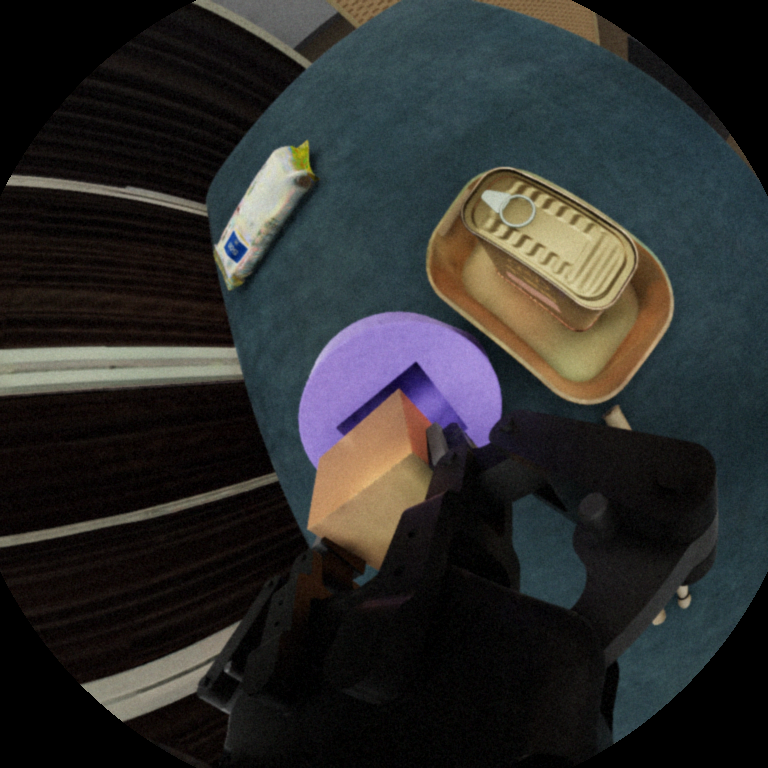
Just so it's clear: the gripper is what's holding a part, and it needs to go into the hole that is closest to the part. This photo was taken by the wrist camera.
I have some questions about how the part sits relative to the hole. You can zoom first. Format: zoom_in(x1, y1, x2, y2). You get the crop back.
zoom_in(260, 290, 560, 590)
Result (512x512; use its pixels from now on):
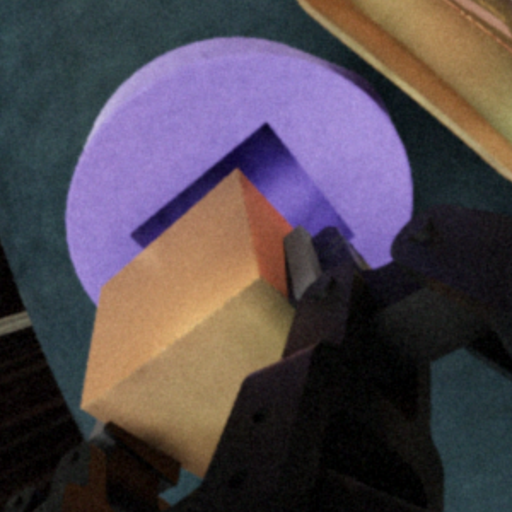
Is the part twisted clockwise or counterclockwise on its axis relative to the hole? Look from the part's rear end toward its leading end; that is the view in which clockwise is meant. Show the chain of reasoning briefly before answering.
Across its leading end, its midline runs from (160, 334) to (295, 226)
Matched to the hole, that would run from (158, 332) to (297, 229)
So it's rolled about 2° counterclockwise
Final answer: Counterclockwise
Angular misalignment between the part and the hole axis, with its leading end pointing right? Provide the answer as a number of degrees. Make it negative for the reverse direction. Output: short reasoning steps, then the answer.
Leading end at (224, 284)
30 mm back along its center line: (237, 351)
If it were straight, that would be at (238, 354)
The difference has a component of 0.2 px left
At about 4.11 px/mm, that's 0.2 / 4.11 = 0.0 mm
Its rear end leans asin(0.0 / 30) = 0° that way
Final answer: 0
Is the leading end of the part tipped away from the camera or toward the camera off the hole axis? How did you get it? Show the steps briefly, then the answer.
Leading end at (224, 284)
30 mm back along its center line: (237, 351)
If it were straight, that would be at (238, 354)
The difference has a component of 2.9 px toward the camera
At about 2.87 px/mm, that's 2.9 / 2.87 = 1.0 mm
Its rear end leans asin(1.0 / 30) = 2° that way, so its leading end points away from the camera
Final answer: Away
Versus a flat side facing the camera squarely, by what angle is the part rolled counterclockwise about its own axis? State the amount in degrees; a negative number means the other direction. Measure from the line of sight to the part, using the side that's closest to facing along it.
33
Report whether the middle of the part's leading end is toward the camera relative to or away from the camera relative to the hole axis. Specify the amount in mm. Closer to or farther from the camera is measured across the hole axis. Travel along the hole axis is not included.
Away, 0.5 mm
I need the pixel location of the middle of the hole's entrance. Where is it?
(247, 235)
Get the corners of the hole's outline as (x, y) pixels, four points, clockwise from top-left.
(127, 234), (266, 122), (357, 234), (231, 326)
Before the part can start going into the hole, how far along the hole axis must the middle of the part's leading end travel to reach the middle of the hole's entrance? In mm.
22.8 mm
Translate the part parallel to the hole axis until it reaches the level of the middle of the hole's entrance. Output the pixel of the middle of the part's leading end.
(217, 244)
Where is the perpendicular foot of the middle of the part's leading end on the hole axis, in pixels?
(259, 274)
